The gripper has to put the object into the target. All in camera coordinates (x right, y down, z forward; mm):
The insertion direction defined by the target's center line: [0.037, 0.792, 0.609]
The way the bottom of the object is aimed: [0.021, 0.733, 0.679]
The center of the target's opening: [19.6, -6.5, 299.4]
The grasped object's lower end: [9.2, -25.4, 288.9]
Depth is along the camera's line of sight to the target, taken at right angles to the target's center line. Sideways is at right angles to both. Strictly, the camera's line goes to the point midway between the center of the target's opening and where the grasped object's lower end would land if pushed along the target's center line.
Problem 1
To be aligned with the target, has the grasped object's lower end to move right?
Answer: Yes

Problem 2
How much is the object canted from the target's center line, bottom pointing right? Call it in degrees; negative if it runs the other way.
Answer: -1

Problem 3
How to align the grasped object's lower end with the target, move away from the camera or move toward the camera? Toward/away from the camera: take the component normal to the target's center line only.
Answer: Toward

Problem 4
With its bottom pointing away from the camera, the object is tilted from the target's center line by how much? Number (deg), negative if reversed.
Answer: +5
